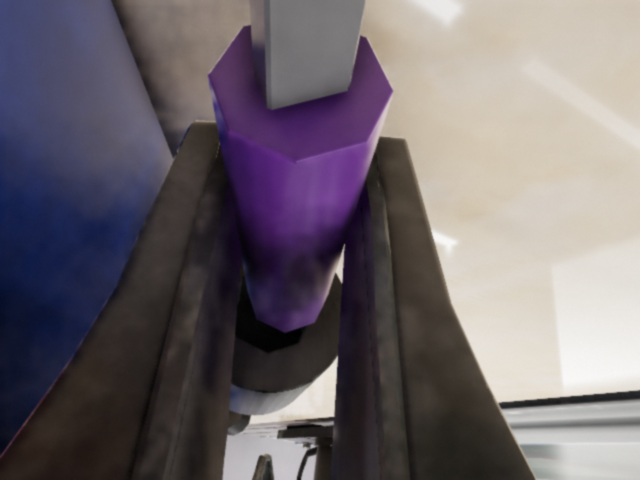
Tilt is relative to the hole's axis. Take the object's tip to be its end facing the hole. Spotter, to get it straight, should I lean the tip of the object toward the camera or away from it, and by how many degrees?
Toward the camera, 3.9°
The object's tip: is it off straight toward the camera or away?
Away, by 3.9°.
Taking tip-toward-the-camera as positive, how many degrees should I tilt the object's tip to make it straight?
3.9 degrees
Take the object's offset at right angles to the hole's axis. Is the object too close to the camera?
No.
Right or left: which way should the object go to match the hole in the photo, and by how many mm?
Left, 2.0 mm
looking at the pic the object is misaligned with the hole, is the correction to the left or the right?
to the left
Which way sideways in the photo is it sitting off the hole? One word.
right
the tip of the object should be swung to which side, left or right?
left
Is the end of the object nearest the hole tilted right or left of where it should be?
right
